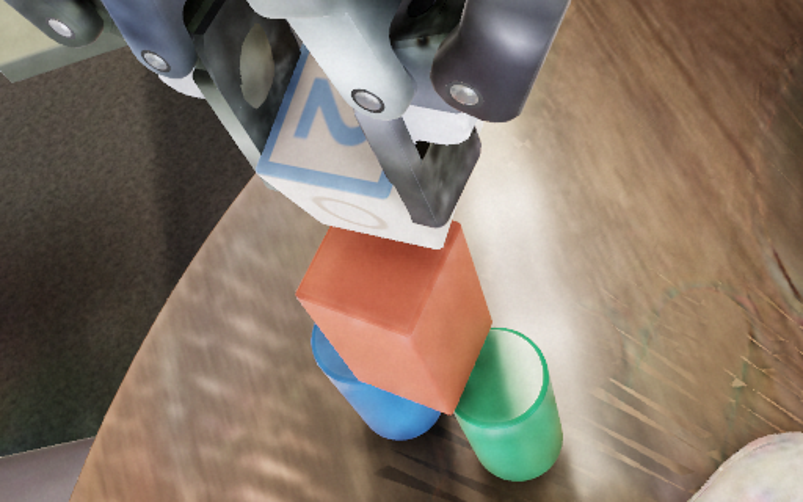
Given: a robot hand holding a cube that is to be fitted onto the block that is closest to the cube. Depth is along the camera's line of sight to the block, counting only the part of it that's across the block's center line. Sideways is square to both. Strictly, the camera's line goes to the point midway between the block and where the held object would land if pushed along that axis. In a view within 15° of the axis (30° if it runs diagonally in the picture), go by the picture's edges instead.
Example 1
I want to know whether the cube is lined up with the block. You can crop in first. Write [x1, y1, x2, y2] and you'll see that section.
[180, 30, 590, 440]
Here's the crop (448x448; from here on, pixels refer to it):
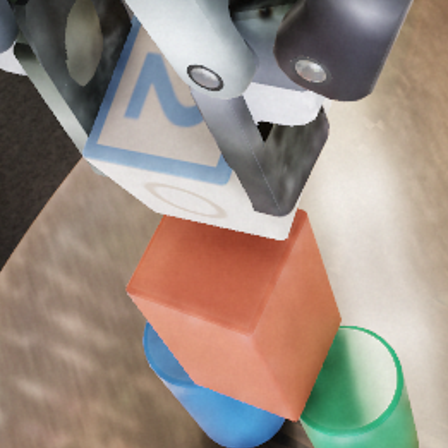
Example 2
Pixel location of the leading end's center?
[243, 156]
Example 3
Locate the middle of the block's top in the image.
[215, 249]
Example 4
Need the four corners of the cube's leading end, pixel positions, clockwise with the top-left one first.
[202, 78], [335, 98], [288, 243], [153, 213]
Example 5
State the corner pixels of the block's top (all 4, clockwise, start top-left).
[183, 170], [309, 209], [250, 336], [121, 290]
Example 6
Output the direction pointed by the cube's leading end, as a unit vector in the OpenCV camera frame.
[0.38, 0.31, 0.87]
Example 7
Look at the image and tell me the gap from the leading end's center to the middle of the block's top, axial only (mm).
13.0 mm
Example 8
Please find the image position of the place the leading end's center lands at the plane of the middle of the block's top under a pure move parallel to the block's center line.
[255, 188]
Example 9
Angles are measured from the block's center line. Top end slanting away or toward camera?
toward
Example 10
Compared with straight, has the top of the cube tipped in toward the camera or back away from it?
It has tipped 2 degrees in toward the camera.
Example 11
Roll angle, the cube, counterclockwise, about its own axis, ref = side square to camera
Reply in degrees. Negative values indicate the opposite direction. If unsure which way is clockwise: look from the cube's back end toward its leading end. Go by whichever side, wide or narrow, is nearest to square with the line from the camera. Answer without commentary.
+30
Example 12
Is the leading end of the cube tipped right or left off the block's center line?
Right
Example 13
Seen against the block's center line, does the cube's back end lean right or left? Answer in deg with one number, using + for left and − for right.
+12
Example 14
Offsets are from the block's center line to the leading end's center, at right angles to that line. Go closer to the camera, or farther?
Closer.
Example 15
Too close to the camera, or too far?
Too far.
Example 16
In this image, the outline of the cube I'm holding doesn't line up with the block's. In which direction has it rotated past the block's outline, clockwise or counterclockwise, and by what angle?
Counterclockwise, 3°.
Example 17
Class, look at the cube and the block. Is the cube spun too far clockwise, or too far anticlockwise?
anticlockwise
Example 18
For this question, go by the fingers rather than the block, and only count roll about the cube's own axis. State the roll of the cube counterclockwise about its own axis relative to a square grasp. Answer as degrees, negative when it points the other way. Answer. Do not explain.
+1
